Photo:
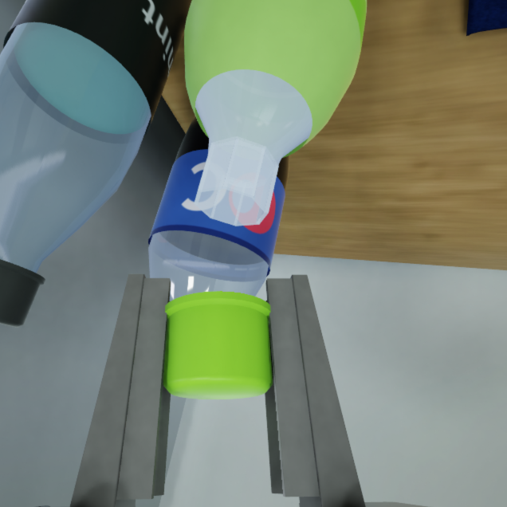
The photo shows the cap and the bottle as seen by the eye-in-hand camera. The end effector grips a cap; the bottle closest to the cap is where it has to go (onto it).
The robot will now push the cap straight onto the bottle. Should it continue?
No. Tilt the cap's rear end 13° to the left and 11° away from the viewer, pivoting on its leading end. Shift the cap 4.4 mm to the left and 5.0 mm away from the viewer. Then slide it straight on.
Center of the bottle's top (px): [230, 208]
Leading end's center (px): [217, 313]
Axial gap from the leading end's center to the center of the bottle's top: 38.2 mm
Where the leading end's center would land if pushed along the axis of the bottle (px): [244, 204]
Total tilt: 17°
